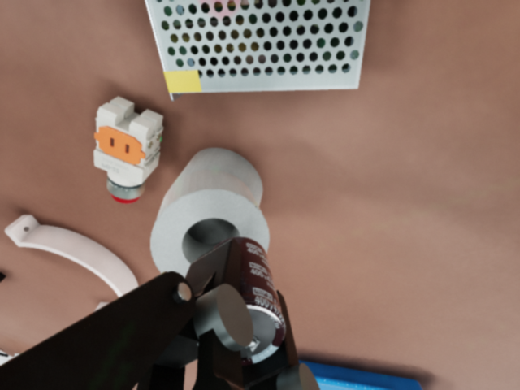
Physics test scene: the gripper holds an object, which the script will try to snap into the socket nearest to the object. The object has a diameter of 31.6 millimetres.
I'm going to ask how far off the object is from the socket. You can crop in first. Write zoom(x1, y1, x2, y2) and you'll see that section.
zoom(120, 180, 300, 360)
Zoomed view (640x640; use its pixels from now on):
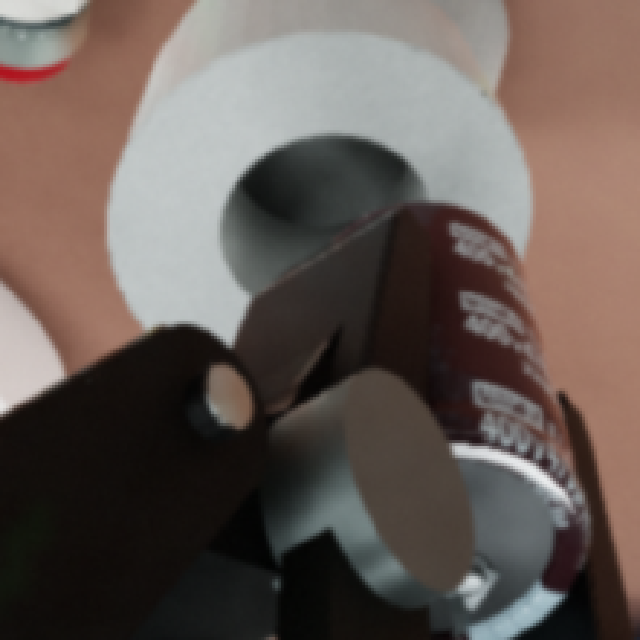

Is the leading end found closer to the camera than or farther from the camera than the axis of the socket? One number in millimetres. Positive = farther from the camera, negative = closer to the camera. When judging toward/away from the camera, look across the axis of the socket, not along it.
3.0

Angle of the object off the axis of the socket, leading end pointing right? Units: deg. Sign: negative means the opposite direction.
5

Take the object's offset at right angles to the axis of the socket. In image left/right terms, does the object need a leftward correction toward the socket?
Yes

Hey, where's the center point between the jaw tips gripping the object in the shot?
(429, 354)

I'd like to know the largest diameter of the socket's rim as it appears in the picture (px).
215

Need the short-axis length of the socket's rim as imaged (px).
183

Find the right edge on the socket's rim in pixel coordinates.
(433, 212)

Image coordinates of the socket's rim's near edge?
(313, 136)

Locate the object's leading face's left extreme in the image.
(311, 307)

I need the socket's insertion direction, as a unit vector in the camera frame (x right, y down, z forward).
[-0.20, -0.34, 0.92]

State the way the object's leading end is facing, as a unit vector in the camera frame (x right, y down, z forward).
[-0.12, -0.35, 0.93]

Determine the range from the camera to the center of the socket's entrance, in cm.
15.8 cm

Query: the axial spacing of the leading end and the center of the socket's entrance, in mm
16.9

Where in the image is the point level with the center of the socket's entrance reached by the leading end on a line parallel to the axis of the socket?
(405, 233)
